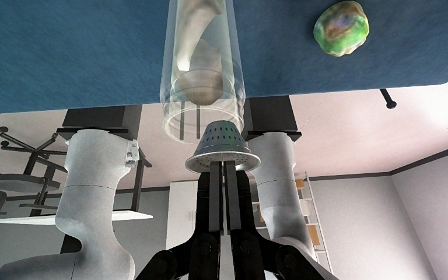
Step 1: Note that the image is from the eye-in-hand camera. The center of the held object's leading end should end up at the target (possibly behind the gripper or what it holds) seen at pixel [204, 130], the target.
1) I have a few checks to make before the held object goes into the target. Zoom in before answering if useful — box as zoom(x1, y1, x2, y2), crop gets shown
zoom(140, 40, 310, 210)
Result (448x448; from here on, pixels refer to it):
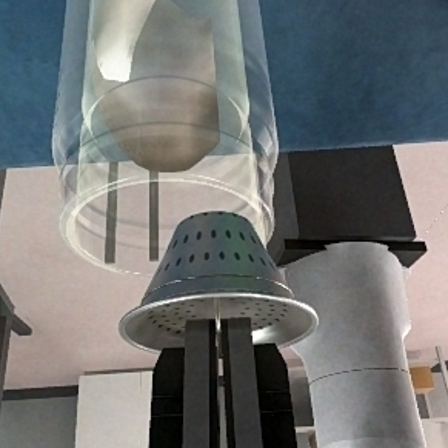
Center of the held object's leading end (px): [214, 231]
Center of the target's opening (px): [169, 237]
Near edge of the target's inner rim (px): [162, 182]
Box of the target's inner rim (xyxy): [72, 183, 262, 276]
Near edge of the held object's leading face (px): [215, 209]
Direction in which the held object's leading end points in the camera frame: [-0.05, -0.90, 0.44]
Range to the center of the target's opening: 13.3 cm
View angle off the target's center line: 61 degrees
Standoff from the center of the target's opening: 0 mm
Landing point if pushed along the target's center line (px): [214, 230]
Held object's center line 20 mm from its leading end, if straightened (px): [218, 303]
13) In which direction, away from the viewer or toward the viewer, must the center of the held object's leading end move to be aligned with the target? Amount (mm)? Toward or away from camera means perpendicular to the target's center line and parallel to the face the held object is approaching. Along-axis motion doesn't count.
3 mm away
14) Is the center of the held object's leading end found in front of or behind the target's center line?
In front
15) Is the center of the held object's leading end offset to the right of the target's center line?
Yes
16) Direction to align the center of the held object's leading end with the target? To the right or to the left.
Left
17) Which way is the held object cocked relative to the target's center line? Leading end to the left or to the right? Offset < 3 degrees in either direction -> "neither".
neither
